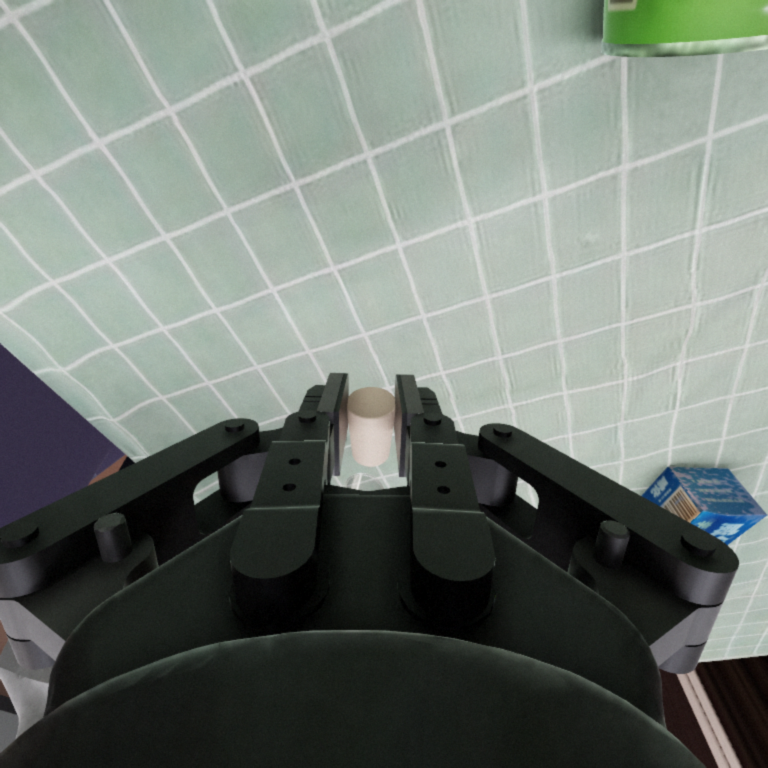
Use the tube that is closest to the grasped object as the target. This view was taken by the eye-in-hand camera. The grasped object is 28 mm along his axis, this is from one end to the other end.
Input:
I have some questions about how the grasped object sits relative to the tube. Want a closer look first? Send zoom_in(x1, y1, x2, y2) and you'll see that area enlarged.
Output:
zoom_in(290, 380, 440, 530)
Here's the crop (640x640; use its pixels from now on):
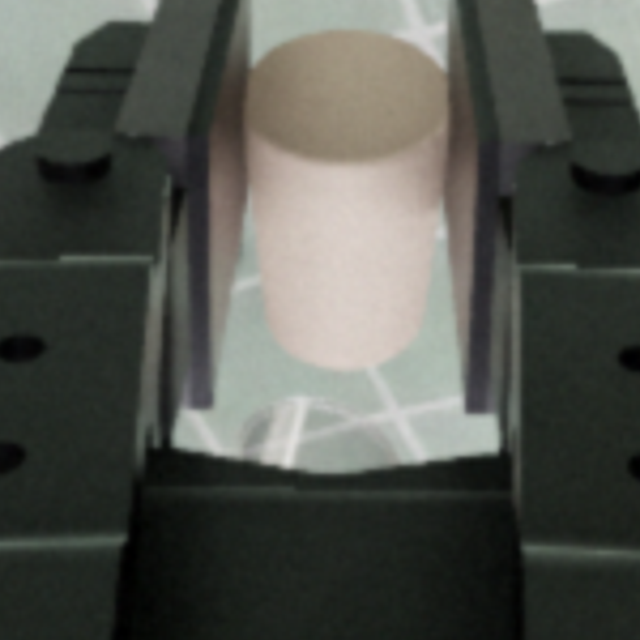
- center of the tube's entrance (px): (316, 470)
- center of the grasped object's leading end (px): (344, 312)
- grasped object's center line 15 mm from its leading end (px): (346, 199)
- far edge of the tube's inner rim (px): (336, 407)
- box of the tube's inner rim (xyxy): [236, 403, 395, 542]
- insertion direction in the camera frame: [-0.22, 0.74, 0.64]
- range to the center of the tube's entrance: 20.0 cm
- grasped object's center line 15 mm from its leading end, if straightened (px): (377, 208)
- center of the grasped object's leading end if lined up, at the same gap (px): (367, 316)
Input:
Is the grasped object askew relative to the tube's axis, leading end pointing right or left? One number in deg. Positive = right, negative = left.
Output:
11.5
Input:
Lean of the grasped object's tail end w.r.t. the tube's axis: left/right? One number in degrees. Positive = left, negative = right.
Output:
11.5
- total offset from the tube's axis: 2 mm
